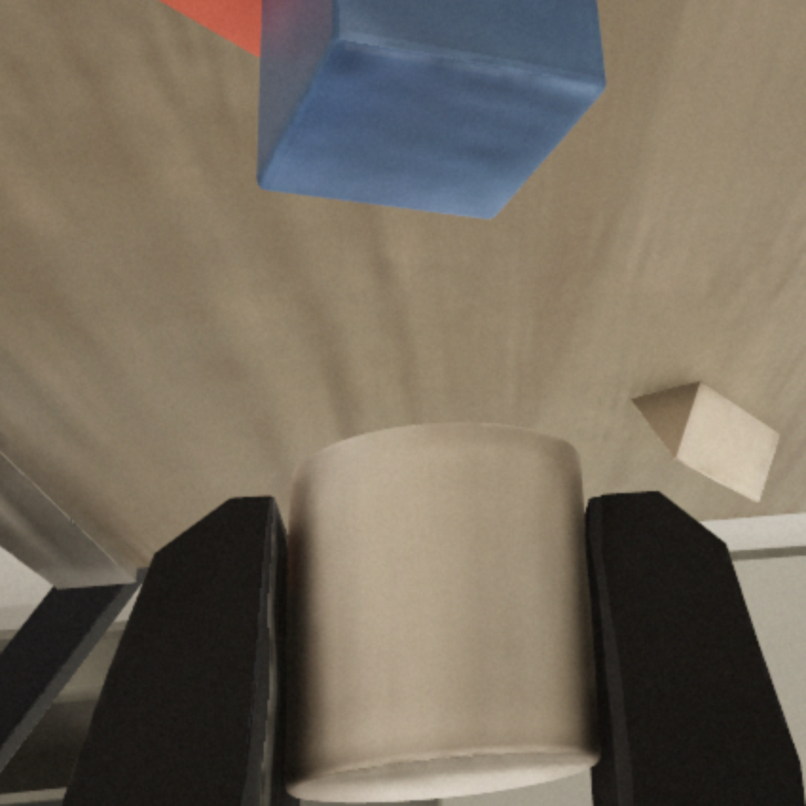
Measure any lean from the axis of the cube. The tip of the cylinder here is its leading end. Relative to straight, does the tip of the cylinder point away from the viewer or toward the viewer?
away

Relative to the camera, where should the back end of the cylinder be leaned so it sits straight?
Away from the camera

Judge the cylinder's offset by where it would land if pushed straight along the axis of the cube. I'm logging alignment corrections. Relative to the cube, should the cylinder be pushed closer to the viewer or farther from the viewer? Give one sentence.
It should be pushed closer to the viewer.
